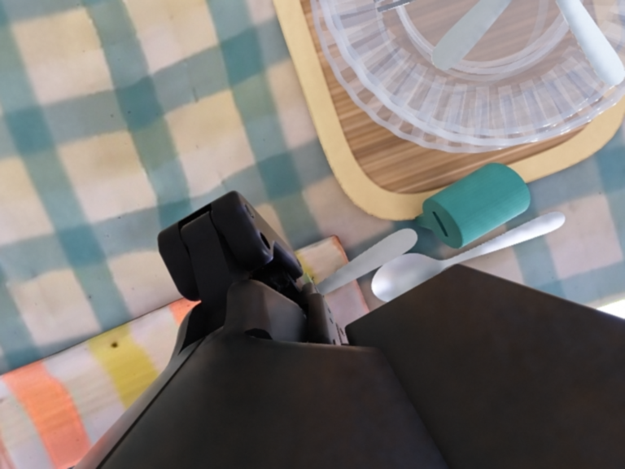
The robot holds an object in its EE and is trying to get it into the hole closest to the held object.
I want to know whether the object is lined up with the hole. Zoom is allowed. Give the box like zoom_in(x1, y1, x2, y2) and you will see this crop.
zoom_in(340, 140, 490, 290)
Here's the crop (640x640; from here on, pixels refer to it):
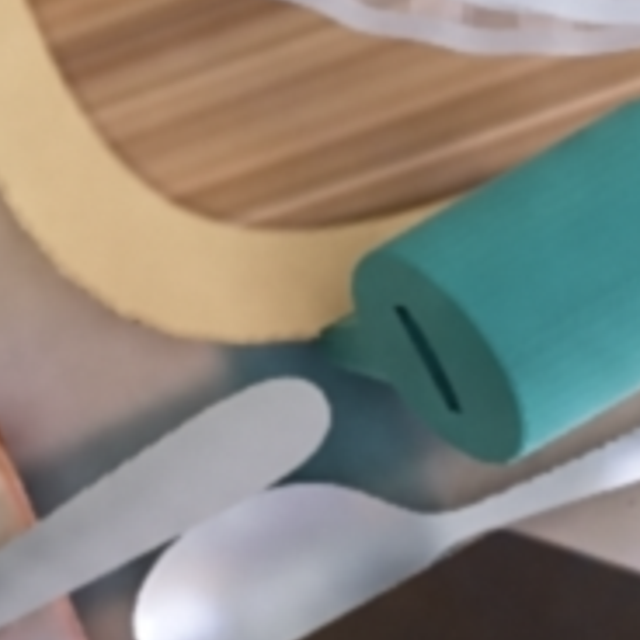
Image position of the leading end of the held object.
[324, 398]
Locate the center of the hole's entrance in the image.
[430, 359]
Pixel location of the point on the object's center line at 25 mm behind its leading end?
[185, 478]
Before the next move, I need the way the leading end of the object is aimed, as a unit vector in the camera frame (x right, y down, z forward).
[0.87, -0.50, 0.00]
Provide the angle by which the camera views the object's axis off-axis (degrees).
70.6
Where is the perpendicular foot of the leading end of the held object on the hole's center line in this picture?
[332, 416]
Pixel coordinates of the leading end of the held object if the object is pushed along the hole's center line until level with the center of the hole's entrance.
[422, 341]
